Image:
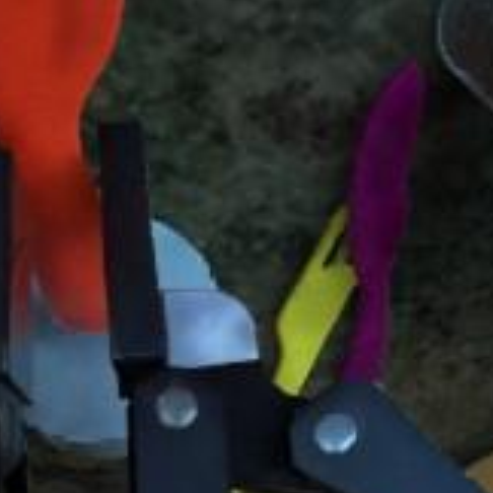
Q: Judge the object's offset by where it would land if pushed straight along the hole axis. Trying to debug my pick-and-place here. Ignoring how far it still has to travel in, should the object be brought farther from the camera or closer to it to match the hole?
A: Farther

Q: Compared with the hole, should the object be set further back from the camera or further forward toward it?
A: Further back

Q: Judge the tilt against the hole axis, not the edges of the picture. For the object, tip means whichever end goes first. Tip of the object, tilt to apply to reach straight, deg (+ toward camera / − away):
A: -2°

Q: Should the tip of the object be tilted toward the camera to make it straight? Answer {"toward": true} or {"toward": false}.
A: {"toward": false}
